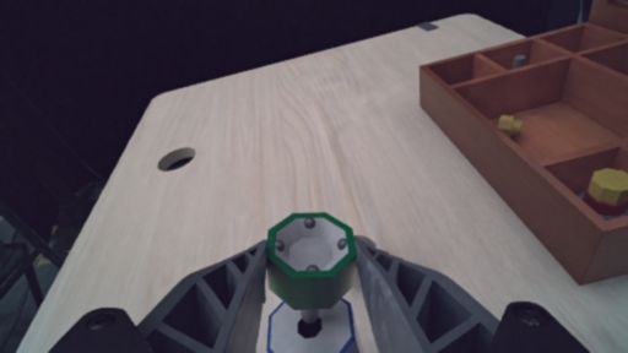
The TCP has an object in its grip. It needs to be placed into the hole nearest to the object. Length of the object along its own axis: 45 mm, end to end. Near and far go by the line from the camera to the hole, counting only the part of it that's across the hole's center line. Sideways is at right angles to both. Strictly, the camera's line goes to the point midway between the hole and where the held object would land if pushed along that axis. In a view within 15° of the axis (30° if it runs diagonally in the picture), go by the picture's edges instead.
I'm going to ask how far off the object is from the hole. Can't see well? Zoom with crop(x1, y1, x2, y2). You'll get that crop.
crop(240, 223, 370, 353)
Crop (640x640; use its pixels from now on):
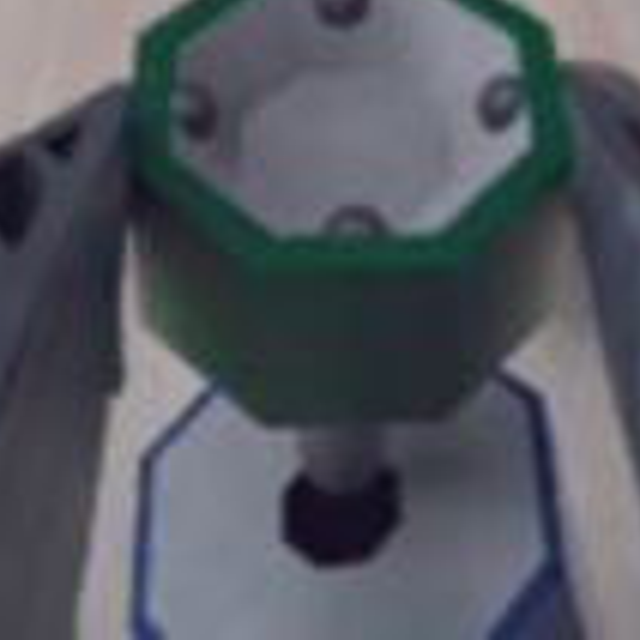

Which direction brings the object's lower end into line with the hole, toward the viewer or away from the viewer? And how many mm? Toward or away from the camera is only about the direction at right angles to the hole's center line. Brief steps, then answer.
Lower end at [340, 466], hole at [341, 506]
Gap along the axis ≈ 1.3 mm
Pushed straight in, it lands at [343, 473]
Its miss has a component of 28.3 px away from the viewer
Scale that way ≈ 10.85 px/mm
Offset = 28.3 / 10.85 = 2.6 mm
=> 2.6 mm toward

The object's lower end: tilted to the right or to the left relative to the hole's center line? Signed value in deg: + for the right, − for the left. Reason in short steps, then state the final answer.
Lower end at [340, 466]
30 mm back along its center line: [345, 232]
If it were straight, that would be at [253, 255]
The difference has a component of 94.2 px to the right
At about 13.64 px/mm, that's 94.2 / 13.64 = 6.9 mm
Its top leans asin(6.9 / 30) = 13° that way, so its lower end points to the left
=> -13

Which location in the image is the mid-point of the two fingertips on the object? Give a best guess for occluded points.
[347, 180]

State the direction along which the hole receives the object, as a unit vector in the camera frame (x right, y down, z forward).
[0.21, 0.76, 0.61]

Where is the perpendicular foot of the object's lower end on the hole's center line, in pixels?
[338, 498]
